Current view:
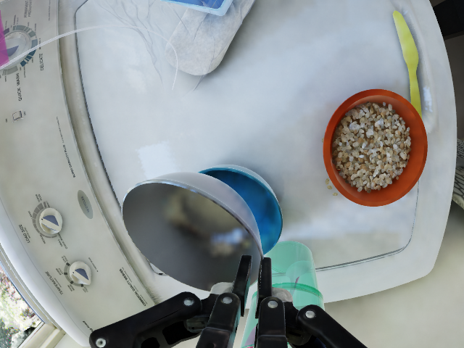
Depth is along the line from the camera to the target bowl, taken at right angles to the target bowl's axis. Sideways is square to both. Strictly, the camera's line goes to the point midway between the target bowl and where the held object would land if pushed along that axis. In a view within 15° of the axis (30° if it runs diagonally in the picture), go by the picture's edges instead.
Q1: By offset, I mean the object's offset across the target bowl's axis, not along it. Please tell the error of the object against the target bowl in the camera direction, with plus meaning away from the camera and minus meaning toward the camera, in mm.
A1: -8.2 mm
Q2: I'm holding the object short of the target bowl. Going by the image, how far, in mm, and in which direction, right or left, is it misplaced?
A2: 20.1 mm, left
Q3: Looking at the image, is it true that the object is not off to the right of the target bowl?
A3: Yes
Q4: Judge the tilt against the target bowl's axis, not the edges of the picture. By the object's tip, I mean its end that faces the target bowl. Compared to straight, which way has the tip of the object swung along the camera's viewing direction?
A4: Toward the camera
